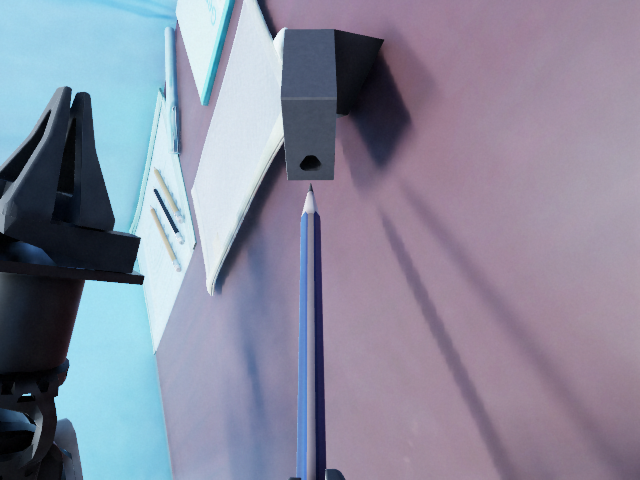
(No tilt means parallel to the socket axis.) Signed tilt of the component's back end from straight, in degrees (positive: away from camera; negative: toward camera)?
-8.3°
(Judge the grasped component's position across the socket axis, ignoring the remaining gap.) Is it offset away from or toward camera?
Away
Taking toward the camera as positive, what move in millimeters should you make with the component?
4.7 mm
